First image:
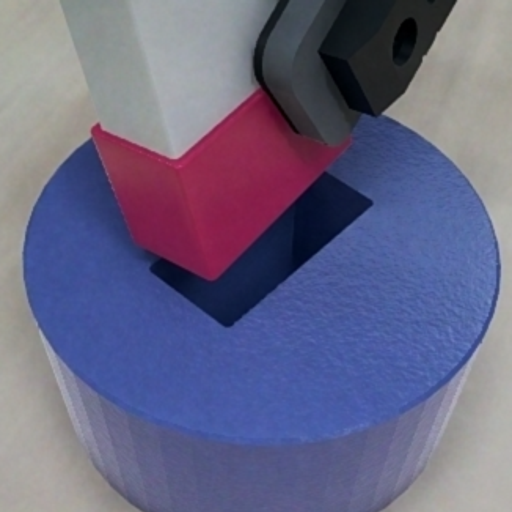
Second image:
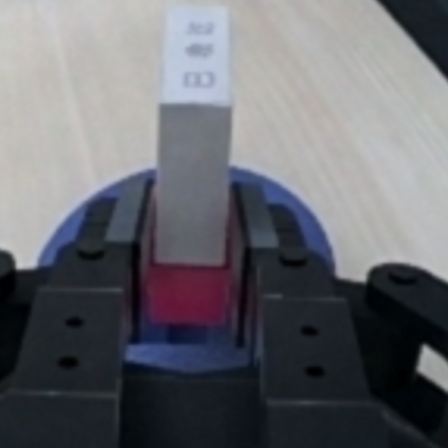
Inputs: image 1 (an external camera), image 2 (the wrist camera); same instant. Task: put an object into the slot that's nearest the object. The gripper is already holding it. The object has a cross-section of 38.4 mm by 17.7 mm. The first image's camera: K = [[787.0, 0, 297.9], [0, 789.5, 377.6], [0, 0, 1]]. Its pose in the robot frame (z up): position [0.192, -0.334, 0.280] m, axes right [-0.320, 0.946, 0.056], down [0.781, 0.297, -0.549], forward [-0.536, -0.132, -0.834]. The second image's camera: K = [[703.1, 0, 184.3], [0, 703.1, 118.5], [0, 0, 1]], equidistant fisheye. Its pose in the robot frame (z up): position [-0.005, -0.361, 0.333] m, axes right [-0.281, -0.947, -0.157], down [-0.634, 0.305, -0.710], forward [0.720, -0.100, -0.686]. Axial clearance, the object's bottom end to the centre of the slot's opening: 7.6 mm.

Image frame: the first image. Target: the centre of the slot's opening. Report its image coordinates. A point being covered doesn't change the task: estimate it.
(266, 234)
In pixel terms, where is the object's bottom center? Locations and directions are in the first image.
(246, 191)
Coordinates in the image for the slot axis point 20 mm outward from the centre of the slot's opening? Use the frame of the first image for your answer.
(268, 143)
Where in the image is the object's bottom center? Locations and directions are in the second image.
(189, 261)
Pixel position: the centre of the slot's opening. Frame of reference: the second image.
(177, 278)
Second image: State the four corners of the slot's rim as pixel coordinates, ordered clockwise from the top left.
(151, 220), (217, 218), (207, 344), (133, 343)
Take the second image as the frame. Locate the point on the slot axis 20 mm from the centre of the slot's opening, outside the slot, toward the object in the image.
(163, 233)
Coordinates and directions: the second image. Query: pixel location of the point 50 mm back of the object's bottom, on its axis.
(195, 109)
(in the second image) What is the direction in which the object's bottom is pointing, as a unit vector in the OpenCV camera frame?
[-0.02, 0.76, 0.65]
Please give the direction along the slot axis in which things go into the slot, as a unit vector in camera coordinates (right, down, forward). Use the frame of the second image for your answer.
[0.16, 0.71, 0.69]
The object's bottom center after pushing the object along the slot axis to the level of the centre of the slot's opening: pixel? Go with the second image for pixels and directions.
(193, 277)
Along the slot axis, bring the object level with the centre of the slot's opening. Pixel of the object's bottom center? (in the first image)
(246, 223)
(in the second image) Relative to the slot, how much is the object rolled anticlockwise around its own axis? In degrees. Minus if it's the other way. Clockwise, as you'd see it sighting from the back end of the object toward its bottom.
4
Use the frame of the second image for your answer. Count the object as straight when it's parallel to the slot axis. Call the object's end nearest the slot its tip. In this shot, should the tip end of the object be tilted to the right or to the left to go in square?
It should be tilted to the right.
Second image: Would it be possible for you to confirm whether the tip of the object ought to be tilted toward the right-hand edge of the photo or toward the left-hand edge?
It ought to be tilted toward the right-hand edge.
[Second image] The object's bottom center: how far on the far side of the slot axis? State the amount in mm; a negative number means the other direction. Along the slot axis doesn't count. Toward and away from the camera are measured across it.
-1.0
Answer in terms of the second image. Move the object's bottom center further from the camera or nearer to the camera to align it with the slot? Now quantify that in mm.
Further, 1.0 mm
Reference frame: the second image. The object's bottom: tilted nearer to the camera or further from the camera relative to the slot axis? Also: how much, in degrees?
Nearer, 1°
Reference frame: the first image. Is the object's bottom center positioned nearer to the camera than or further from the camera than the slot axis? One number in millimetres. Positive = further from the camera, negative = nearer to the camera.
2.6
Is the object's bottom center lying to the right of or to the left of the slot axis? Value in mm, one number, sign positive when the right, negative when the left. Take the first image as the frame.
-3.5
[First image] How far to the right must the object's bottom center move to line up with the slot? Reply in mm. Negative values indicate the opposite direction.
3.5
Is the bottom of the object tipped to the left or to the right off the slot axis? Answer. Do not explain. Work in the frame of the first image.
Right
